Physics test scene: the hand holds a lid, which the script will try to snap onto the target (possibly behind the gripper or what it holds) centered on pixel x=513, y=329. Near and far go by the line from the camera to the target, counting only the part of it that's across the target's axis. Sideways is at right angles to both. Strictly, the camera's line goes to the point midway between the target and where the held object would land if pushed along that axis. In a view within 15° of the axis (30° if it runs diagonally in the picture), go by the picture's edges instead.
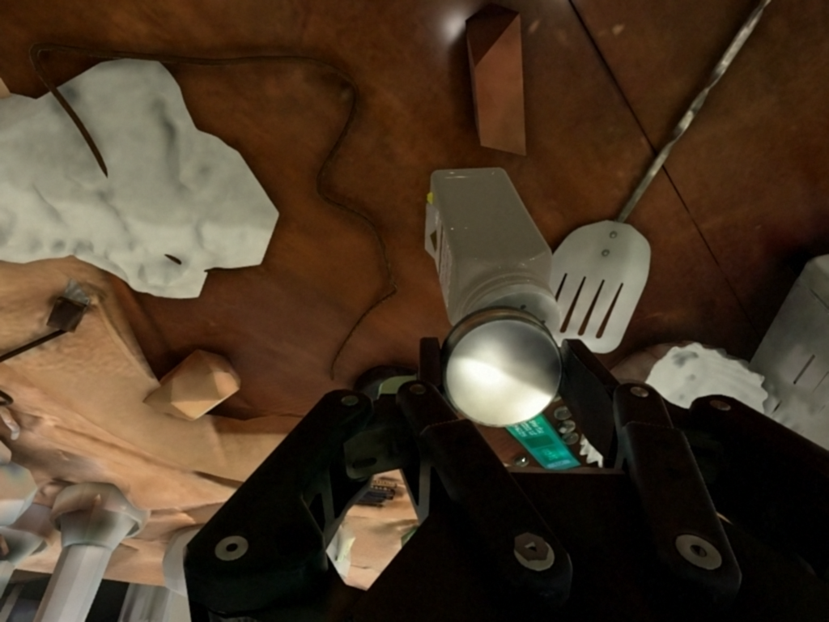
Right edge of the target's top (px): (561, 312)
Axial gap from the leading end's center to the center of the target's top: 15.2 mm

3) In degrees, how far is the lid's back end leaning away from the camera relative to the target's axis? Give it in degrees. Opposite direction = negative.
-28

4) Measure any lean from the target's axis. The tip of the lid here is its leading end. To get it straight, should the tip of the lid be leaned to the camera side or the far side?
Lean it 28° to the camera side.
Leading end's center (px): (497, 362)
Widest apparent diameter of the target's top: 98 px
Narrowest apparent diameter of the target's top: 62 px
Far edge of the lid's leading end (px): (517, 410)
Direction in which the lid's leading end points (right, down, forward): [0.01, -0.27, 0.96]
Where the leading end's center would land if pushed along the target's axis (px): (487, 333)
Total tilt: 28°
